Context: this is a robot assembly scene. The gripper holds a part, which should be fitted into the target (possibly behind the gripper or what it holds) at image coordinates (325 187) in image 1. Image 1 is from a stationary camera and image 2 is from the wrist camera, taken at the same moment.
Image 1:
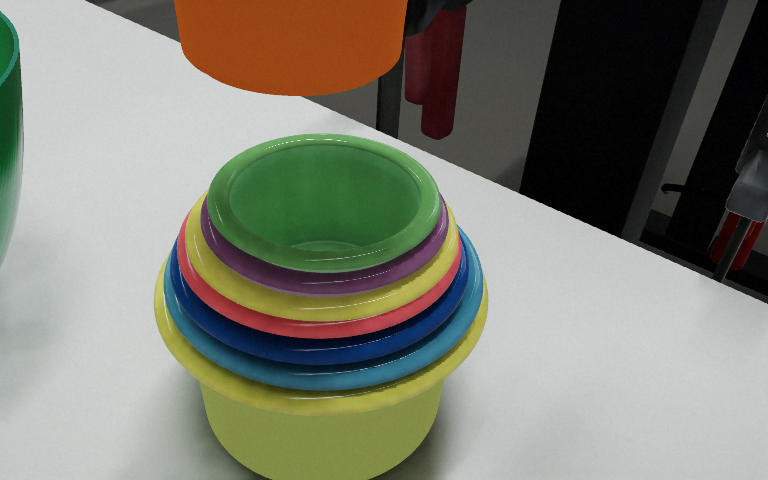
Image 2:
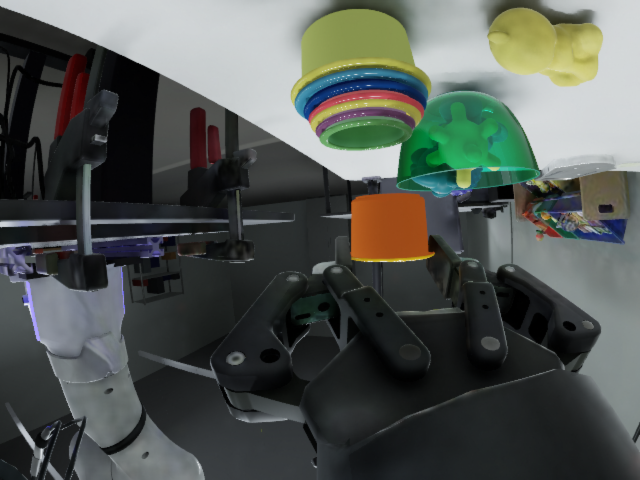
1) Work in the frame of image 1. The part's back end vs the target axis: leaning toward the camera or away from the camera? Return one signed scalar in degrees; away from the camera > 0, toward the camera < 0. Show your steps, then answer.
If it were straight, the part would be seen about 67° from end-on
It's seen about 69° from end-on
Its back end leans 69 - 67 = 2° away from the camera, so its leading end points toward the camera
Answer: 2
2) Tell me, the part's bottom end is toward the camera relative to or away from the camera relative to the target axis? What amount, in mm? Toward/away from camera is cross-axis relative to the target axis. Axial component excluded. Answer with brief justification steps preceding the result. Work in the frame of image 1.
Image 1: leading end at (293, 57), target at (325, 187)
Image 2: leading end at (387, 196), target at (366, 139)
Let g be the gap along the axis, d the offset away from image 1's camera, and s the offset to the right in image 1
s ≈ -6.7 mm
In image 1 it looks 25.5 mm out along the axis: 0.83 g + 0.56 d + 0.01 s = 25.5
In image 2 it looks 9.2 mm across the axis (right is positive): -0.63 d - 0.77 s = 9.2
Solving: g = 35.1 mm, d = -6.4 mm
Answer: 6.4 mm toward
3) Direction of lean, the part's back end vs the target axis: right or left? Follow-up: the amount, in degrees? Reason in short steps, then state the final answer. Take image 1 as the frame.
Leading end at (293, 57)
10 mm back along its center line: (292, 5)
If it were straight, that would be at (292, 6)
The difference has a component of 0.4 px right
At about 5.39 px/mm, that's 0.4 / 5.39 = 0.1 mm
Its back end leans asin(0.1 / 10) = 1° that way, so its leading end points left
Answer: 1 degree right
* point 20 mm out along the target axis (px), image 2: (369, 171)
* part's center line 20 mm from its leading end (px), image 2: (389, 231)
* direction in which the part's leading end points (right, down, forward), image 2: [-0.04, -1.00, -0.06]
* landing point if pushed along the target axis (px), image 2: (382, 137)
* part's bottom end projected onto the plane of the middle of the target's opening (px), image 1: (296, 203)
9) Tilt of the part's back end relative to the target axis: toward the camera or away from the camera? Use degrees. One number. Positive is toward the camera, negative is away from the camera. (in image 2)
-1
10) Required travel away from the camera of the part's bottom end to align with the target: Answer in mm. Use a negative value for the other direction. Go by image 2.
0.5
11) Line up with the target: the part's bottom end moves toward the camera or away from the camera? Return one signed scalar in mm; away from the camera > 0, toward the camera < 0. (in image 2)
0.5
